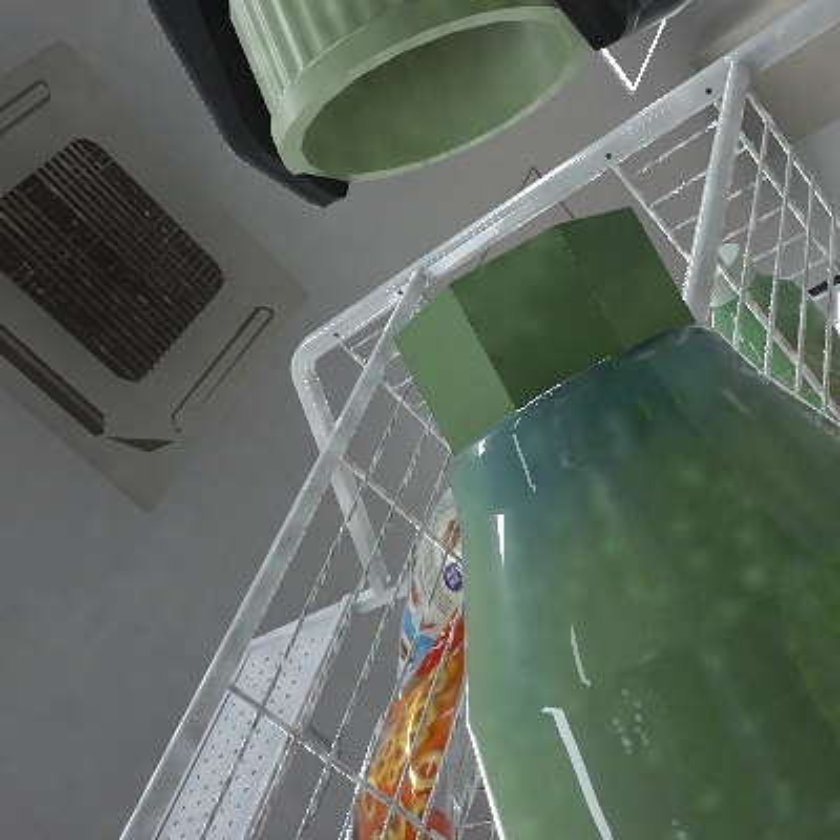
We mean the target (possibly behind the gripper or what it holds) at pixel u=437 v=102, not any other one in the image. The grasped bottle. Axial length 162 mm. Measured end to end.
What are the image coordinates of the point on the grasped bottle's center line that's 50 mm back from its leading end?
(777, 752)
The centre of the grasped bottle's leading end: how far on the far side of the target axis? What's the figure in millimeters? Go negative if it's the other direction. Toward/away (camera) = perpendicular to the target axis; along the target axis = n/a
-0.1
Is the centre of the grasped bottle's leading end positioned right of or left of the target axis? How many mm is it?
0.0 mm
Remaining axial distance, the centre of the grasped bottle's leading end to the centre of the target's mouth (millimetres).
19.4 mm
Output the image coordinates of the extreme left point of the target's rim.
(305, 162)
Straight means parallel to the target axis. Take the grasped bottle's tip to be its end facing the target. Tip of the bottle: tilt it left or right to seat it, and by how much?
Right by 5.3°
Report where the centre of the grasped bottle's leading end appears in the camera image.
(516, 282)
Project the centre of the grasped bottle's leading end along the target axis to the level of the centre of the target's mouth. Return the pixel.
(437, 102)
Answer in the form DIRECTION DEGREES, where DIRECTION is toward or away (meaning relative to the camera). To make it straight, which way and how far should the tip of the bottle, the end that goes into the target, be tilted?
toward 1.6
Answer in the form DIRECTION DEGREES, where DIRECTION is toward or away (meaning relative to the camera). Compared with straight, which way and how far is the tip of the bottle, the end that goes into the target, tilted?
away 1.6
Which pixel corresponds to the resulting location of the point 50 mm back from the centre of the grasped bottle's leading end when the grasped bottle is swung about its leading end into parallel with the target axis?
(729, 770)
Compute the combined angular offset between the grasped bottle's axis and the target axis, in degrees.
5.5°
